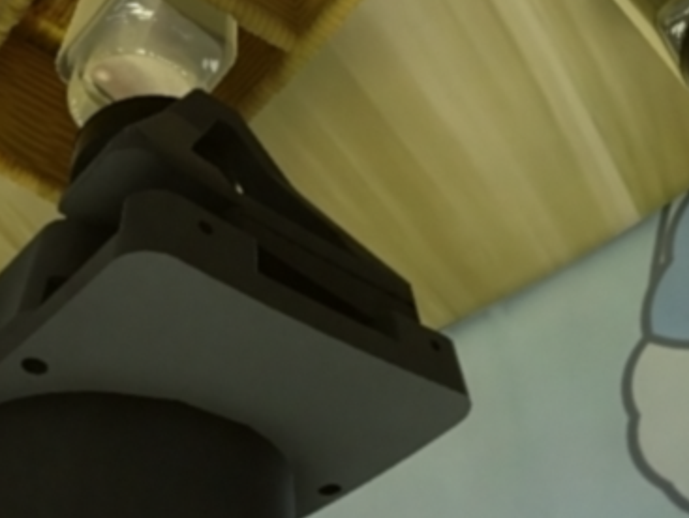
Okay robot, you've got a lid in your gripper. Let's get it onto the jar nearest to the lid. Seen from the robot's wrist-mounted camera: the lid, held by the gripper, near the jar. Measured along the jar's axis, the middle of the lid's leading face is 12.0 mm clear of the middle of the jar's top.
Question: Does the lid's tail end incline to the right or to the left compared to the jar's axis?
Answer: Right
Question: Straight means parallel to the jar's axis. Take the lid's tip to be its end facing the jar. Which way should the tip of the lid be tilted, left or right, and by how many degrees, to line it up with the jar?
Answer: Right, 4 degrees
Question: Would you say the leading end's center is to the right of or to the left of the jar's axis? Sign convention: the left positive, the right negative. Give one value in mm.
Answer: -8
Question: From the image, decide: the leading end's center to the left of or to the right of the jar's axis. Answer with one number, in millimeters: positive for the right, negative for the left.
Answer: 8
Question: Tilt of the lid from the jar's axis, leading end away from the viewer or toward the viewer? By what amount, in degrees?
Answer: 0°
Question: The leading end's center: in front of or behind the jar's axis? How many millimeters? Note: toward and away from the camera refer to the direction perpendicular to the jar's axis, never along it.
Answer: Behind, 8 mm
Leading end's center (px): (155, 158)
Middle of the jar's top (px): (135, 105)
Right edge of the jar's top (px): (203, 116)
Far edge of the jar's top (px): (126, 156)
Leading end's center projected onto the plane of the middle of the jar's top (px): (159, 131)
